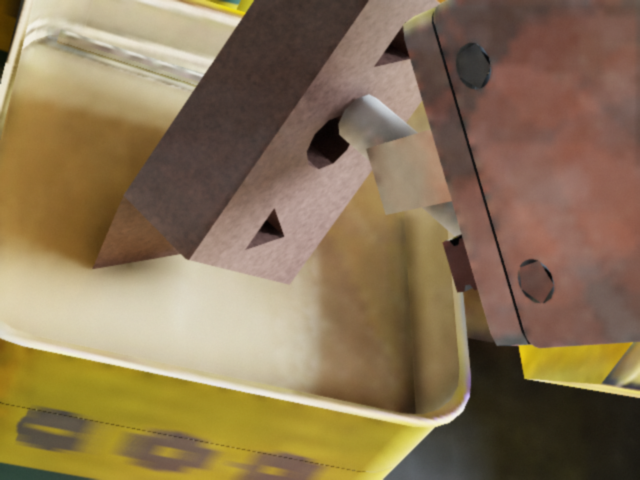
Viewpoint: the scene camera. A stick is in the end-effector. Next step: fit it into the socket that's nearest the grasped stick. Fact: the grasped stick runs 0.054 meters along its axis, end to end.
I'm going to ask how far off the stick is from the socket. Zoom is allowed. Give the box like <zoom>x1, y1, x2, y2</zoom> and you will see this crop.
<zoom>270, 20, 450, 200</zoom>
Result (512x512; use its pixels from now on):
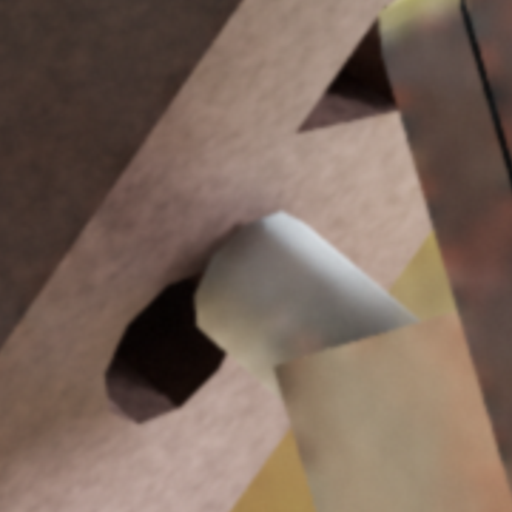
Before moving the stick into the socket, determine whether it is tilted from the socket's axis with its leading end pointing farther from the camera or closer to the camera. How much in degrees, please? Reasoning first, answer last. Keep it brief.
If it were straight, the stick would be seen about 57° from end-on
It's seen about 57° from end-on
Its tail end leans 57 - 57 = 0°
Answer: 0 degrees
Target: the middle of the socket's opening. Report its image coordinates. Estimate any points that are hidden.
(174, 347)
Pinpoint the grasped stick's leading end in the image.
(251, 275)
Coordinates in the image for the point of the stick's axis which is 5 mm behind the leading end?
(289, 308)
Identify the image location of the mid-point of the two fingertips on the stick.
(423, 420)
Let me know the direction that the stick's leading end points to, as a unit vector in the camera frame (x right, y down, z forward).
[-0.62, -0.60, 0.51]
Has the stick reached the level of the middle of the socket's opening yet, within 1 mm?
yes
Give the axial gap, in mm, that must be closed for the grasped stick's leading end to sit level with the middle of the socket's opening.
0.7 mm
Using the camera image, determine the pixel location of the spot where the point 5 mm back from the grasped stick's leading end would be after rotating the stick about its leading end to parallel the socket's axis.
(291, 307)
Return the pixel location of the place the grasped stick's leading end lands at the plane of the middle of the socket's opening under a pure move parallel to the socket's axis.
(245, 270)
